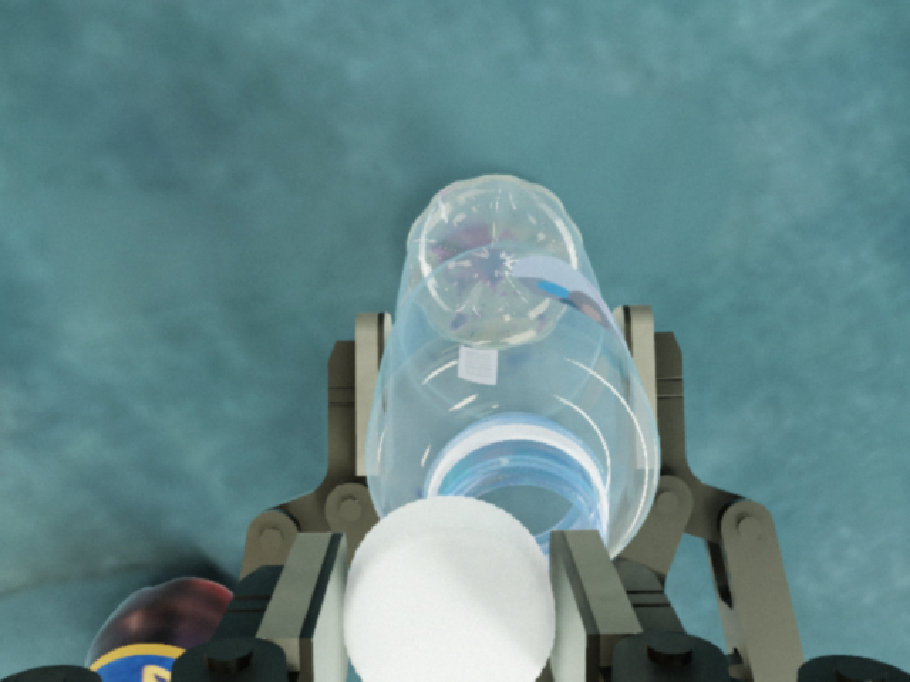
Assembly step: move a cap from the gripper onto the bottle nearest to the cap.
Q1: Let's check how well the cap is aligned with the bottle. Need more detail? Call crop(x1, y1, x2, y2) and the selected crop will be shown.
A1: crop(150, 192, 640, 682)
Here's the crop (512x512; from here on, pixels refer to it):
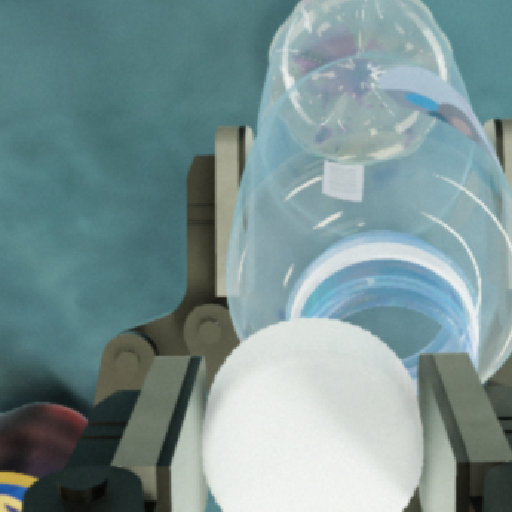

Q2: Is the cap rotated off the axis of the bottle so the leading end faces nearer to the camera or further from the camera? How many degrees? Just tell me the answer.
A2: further, 8 degrees

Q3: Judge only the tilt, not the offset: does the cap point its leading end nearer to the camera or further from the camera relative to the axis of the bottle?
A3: further

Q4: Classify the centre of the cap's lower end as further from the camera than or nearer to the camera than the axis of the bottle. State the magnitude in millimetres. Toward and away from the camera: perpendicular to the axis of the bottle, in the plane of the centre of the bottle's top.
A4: further, 1.4 mm

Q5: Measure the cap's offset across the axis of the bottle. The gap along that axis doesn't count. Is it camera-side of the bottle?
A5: No.

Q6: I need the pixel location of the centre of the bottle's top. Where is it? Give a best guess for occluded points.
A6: (387, 375)

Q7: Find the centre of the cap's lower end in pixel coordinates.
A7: (312, 417)

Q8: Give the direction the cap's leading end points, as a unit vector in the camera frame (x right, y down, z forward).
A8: [0.00, -0.21, 0.98]

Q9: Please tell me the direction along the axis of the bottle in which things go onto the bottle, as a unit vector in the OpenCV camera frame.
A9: [0.01, -0.34, 0.94]

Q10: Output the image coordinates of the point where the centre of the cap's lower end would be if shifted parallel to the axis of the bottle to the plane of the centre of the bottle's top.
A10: (313, 385)

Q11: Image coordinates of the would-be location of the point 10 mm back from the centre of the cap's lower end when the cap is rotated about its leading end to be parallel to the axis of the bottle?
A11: (311, 457)
